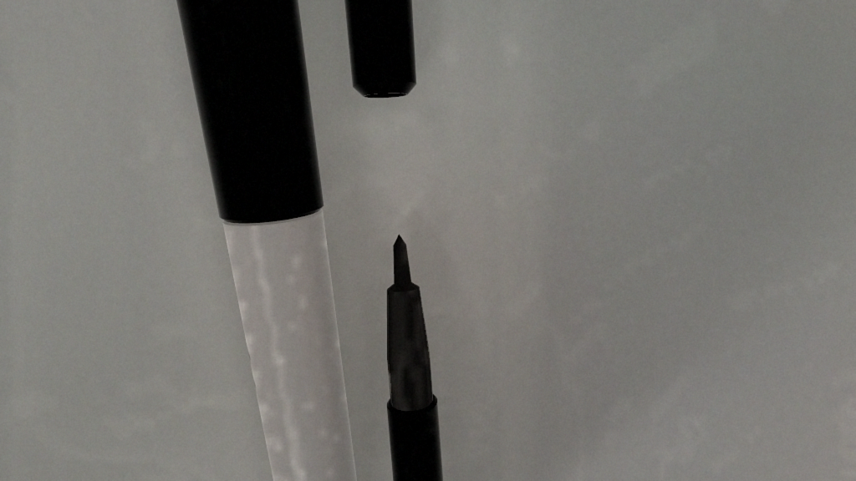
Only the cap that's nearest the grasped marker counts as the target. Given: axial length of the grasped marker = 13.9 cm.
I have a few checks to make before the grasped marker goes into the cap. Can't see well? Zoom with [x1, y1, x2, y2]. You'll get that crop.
[170, 51, 600, 481]
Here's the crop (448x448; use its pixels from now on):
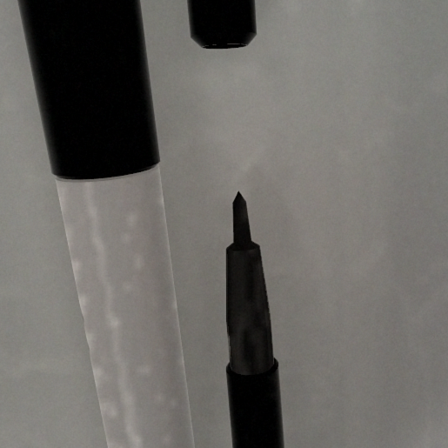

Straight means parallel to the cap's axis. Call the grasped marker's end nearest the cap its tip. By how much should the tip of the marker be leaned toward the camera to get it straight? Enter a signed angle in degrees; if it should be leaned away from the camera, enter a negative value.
10°

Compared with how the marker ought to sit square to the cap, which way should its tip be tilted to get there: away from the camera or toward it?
Toward it

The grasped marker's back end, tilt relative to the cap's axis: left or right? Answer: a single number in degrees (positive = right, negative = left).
0

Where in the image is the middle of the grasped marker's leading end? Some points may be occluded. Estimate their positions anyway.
(238, 190)

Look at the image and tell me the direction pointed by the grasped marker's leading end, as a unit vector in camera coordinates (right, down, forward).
[-0.07, -0.99, -0.09]

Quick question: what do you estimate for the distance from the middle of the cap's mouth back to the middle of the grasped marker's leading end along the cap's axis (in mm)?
23.5

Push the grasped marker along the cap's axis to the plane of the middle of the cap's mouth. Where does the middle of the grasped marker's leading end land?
(228, 47)

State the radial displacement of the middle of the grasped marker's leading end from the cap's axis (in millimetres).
1.9
